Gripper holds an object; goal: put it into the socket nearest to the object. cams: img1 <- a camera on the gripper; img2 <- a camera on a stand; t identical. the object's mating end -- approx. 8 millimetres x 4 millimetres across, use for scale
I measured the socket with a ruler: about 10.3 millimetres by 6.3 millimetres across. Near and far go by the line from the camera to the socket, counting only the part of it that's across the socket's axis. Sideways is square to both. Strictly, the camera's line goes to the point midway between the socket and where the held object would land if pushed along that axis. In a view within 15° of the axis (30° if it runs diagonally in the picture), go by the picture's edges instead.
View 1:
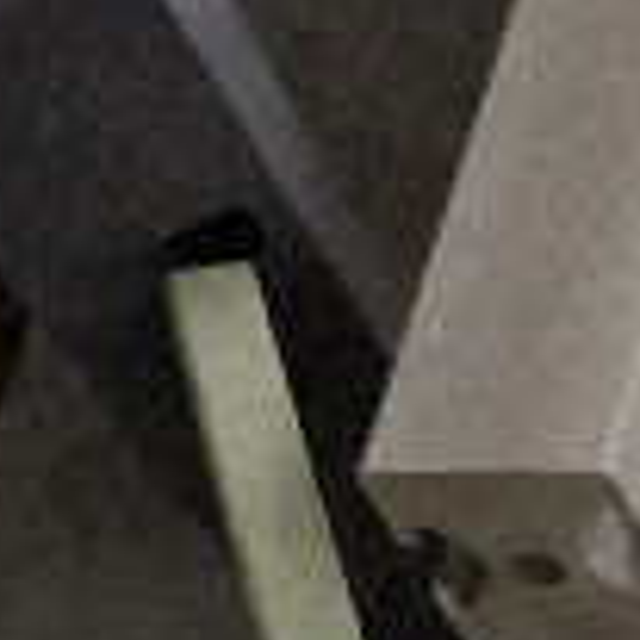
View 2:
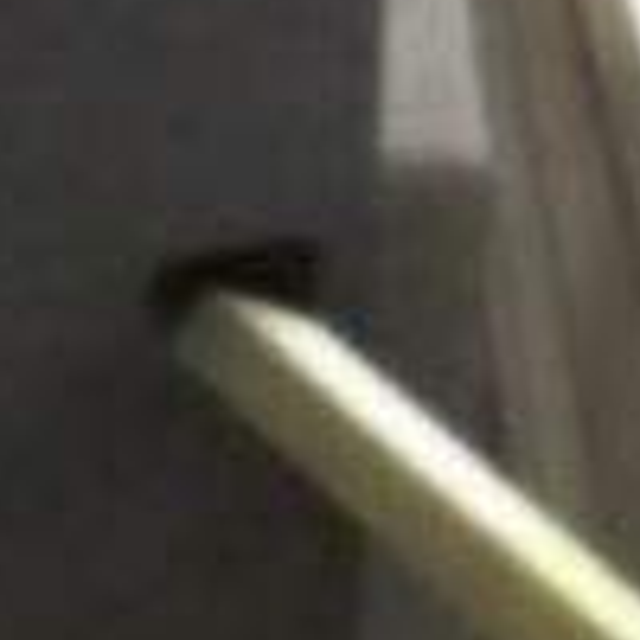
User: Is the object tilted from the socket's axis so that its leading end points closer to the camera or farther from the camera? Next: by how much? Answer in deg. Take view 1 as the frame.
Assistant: Closer, 6°

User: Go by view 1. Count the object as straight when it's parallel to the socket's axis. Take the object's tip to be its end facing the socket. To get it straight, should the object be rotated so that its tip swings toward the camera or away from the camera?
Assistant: Away from the camera

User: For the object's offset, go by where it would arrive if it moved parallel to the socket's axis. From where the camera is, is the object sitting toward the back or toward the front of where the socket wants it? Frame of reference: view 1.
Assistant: back

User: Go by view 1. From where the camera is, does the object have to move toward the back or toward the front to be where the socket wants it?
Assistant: front

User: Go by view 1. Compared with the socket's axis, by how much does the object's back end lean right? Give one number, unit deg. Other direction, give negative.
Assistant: 1

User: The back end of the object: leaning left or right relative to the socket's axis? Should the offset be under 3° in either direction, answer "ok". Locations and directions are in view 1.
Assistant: ok

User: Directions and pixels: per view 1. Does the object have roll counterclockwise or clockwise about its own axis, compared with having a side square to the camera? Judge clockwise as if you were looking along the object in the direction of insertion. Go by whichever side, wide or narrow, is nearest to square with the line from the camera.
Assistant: Clockwise

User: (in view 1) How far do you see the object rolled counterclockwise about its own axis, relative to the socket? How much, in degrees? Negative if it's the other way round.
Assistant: -27

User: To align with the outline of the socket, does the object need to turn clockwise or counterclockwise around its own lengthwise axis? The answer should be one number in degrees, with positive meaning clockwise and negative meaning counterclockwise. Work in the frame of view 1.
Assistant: -27
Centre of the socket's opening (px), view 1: (207, 251)
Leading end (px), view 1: (207, 278)
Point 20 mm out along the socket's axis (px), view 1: (248, 408)
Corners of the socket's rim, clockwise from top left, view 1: (141, 254), (243, 201), (273, 248), (173, 300)
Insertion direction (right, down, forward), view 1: [-0.19, -0.82, 0.53]
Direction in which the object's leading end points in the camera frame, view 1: [-0.23, -0.87, 0.44]
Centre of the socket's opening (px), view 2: (234, 303)
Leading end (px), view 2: (240, 333)
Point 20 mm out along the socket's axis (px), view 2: (440, 435)
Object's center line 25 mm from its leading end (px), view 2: (500, 560)
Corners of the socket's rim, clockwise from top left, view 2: (145, 265), (322, 229), (318, 339), (142, 380)
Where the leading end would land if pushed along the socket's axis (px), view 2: (219, 319)
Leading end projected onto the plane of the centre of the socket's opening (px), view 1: (202, 261)
